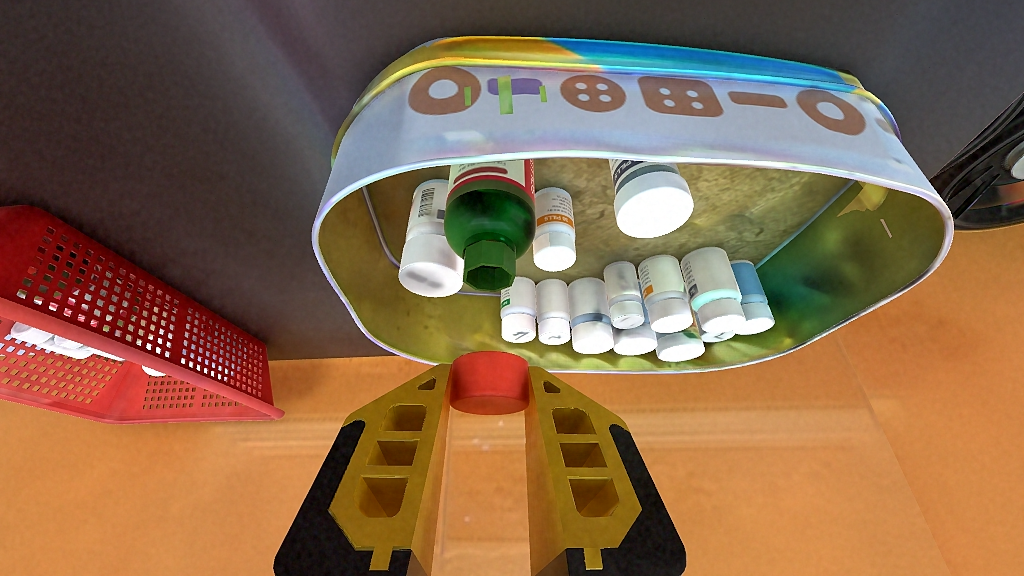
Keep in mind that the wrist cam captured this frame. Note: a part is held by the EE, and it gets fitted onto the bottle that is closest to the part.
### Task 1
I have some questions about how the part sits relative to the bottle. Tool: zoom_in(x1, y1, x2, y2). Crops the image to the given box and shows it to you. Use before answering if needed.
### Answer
zoom_in(360, 230, 560, 430)
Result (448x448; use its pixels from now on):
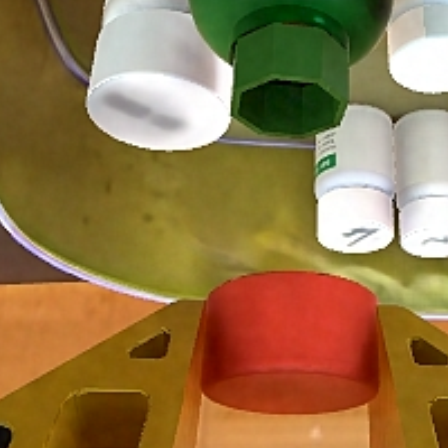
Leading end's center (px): (293, 302)
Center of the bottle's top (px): (289, 108)
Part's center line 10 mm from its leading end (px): (291, 364)
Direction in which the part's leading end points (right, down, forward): [0.00, -0.85, 0.52]
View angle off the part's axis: 70°
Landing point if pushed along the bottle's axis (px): (299, 109)
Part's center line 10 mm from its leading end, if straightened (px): (291, 364)

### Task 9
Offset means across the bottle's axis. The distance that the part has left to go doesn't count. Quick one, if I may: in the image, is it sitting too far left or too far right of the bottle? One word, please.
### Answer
right

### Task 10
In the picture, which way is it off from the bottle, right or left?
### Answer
right
